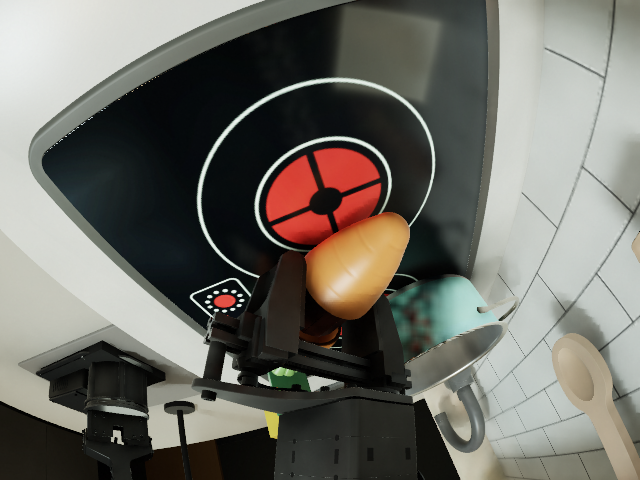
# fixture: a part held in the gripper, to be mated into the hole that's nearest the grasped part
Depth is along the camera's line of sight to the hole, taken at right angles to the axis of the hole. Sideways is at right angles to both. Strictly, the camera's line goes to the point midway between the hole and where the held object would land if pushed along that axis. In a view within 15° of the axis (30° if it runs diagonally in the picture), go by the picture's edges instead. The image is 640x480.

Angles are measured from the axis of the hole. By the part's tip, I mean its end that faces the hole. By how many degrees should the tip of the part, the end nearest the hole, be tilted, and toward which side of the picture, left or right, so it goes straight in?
7.9° to the right

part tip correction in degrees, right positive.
7.9

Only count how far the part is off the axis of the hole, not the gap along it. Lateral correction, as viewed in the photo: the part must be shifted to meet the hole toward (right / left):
Right

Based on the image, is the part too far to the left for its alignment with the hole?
Yes

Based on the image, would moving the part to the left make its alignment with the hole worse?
Yes

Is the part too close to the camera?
Yes.

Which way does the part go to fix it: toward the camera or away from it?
Away from the camera, 2 mm.
